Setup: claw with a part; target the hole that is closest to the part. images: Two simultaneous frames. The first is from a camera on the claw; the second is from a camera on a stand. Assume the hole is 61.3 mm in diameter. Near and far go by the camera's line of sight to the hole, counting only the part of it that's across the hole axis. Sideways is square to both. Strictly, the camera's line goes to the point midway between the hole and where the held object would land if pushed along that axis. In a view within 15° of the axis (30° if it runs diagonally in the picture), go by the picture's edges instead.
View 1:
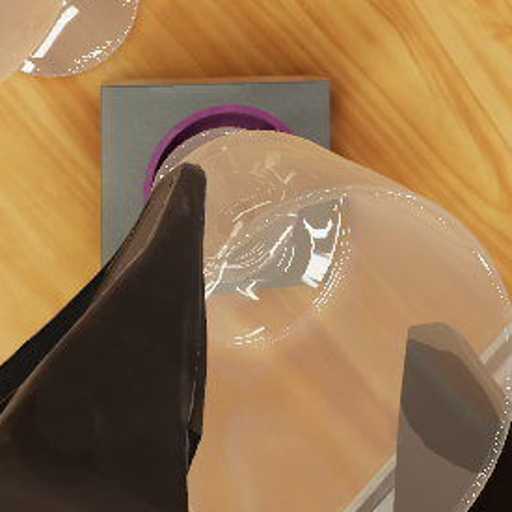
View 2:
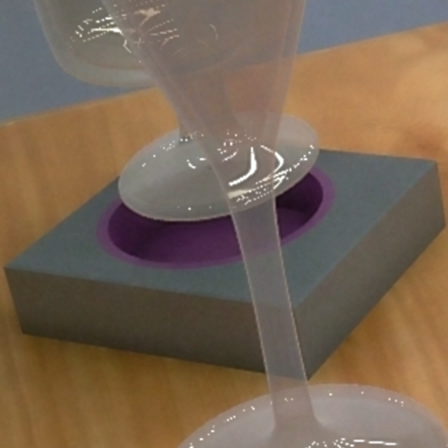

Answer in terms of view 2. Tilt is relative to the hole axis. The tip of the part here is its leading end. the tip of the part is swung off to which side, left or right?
right

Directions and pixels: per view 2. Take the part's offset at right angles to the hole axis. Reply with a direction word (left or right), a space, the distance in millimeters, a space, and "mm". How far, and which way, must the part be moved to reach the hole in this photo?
left 3.6 mm

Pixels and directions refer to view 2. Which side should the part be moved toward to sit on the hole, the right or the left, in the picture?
left
